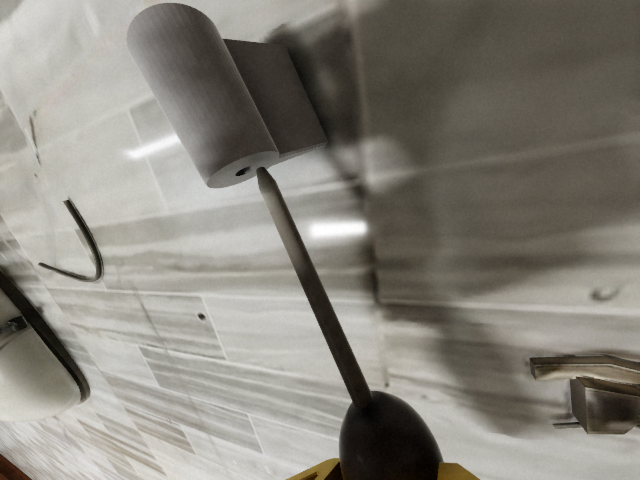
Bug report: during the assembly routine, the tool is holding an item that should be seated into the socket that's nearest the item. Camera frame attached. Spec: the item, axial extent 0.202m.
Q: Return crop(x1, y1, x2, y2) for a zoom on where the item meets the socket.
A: crop(200, 110, 320, 230)
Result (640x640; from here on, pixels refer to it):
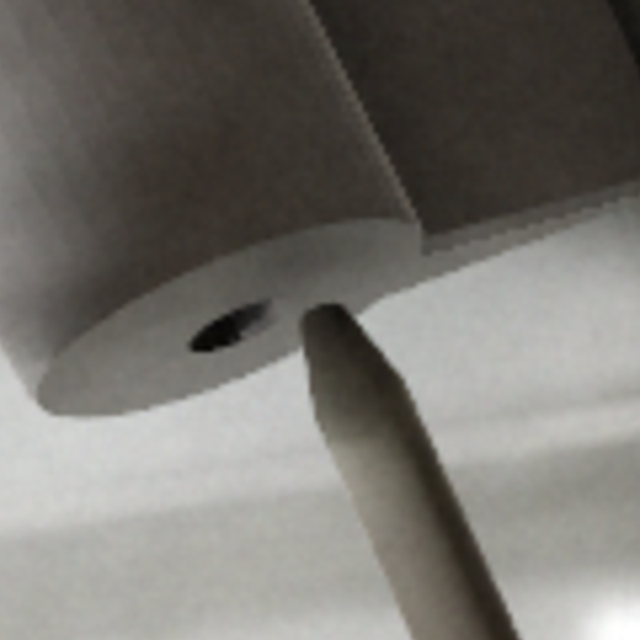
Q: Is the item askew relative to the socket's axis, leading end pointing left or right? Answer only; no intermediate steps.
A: right
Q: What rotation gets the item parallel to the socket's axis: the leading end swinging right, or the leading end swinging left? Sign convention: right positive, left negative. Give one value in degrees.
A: -4
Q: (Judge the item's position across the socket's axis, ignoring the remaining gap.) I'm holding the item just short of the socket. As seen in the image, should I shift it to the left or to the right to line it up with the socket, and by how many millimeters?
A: To the left, 5.0 mm
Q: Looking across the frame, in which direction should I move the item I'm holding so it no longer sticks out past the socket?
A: To the left.
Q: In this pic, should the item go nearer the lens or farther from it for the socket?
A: Farther
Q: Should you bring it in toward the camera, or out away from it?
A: Out away from it
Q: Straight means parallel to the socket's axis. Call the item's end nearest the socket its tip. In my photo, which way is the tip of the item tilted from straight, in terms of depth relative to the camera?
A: Away from the camera
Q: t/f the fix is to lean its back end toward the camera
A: false
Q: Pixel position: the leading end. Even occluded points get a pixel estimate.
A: [322, 317]
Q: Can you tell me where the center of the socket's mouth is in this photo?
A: [240, 325]
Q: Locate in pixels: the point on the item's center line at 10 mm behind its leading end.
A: [382, 453]
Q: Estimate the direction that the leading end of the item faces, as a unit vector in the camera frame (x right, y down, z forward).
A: [-0.41, -0.91, 0.10]
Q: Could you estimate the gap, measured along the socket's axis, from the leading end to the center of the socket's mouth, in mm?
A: 2.9 mm
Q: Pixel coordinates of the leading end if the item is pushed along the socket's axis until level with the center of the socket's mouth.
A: [301, 275]
